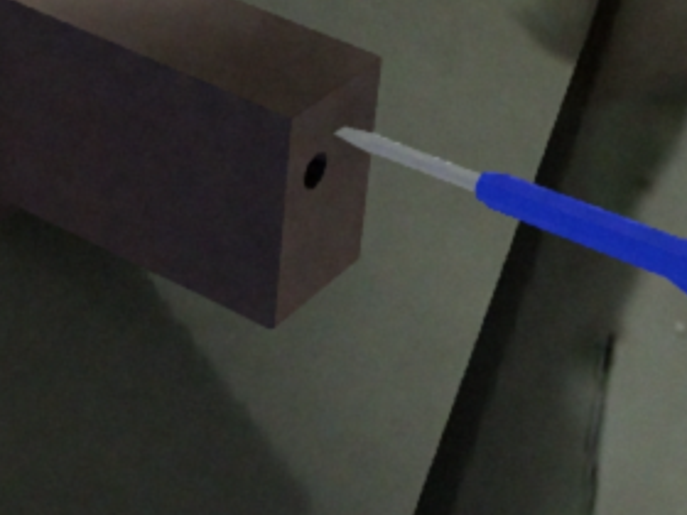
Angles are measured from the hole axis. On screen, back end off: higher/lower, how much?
Higher, 2°
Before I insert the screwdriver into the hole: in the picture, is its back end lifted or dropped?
Lifted
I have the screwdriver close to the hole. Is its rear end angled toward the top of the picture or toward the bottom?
Top
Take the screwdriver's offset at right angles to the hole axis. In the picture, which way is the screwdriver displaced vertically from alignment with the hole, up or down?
Up
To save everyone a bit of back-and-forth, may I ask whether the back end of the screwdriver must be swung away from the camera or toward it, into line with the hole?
Away
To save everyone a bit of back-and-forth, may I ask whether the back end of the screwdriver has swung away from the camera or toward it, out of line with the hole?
Toward
